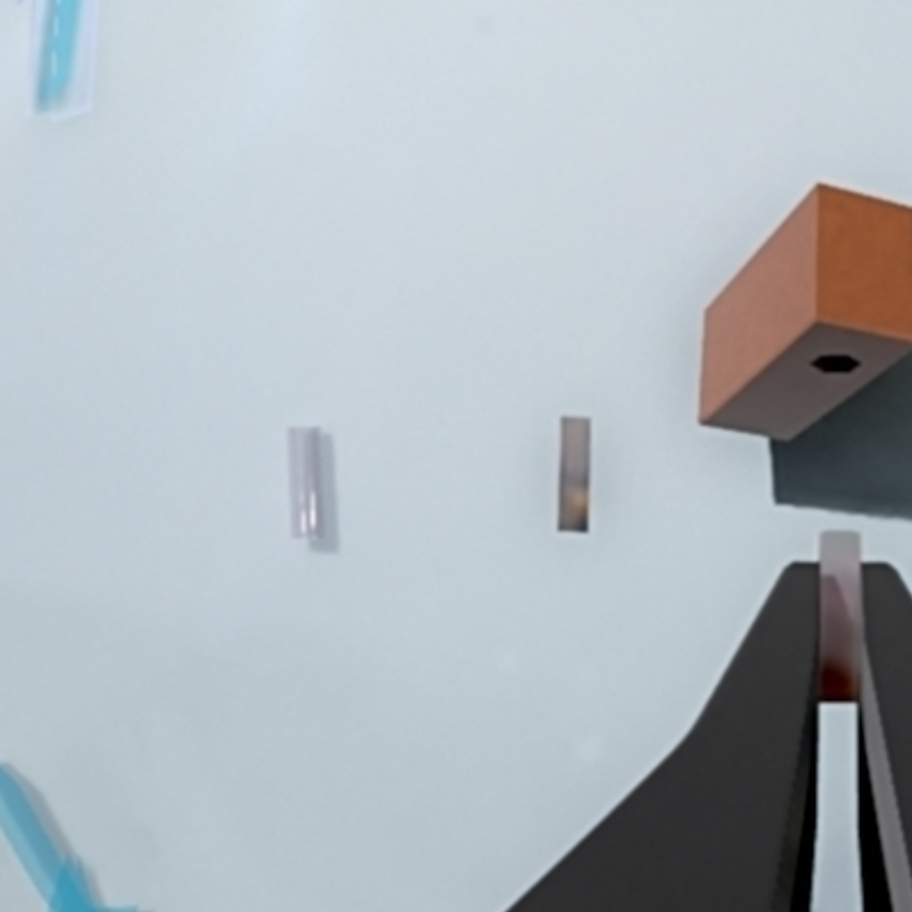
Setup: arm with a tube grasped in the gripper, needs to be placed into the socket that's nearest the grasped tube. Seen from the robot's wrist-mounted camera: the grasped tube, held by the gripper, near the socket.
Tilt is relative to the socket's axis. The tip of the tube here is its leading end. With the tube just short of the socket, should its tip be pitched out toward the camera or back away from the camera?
Back away from the camera
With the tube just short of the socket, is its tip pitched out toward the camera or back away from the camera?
Out toward the camera
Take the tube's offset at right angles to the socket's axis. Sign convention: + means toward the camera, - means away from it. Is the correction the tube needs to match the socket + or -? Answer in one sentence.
The correction is -.
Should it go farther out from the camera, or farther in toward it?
Farther out from the camera, 2.3 mm.
